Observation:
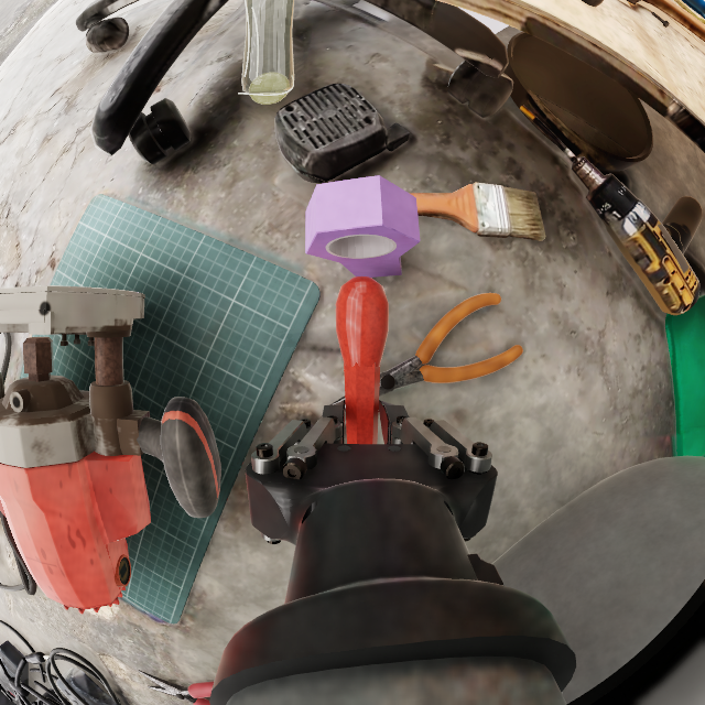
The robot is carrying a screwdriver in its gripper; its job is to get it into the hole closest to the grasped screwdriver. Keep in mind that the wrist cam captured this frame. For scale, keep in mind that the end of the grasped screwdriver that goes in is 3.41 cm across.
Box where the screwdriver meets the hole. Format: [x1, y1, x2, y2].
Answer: [260, 160, 540, 440]
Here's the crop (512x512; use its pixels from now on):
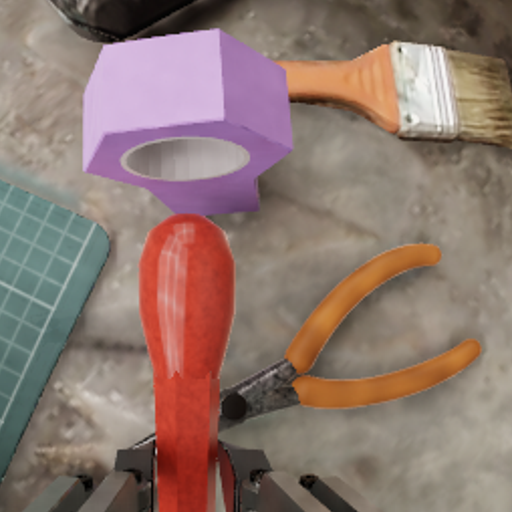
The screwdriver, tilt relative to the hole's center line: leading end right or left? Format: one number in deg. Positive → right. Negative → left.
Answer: +2
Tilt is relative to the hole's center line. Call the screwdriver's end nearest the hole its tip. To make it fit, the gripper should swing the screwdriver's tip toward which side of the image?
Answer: Left
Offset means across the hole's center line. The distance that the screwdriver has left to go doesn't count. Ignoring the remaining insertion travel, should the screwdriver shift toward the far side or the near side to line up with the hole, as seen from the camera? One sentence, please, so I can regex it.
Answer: It should shift toward the near side.
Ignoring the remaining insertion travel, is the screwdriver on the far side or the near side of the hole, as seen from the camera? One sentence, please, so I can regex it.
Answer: It is on the far side.
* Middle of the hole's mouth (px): (185, 160)
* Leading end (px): (186, 218)
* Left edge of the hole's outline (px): (125, 163)
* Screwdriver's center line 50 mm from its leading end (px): (187, 356)
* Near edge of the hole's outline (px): (184, 138)
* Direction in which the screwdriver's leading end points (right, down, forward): [0.00, -1.00, 0.04]
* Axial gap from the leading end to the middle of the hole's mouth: 1.36 cm
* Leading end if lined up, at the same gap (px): (186, 199)
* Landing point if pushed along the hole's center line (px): (185, 182)
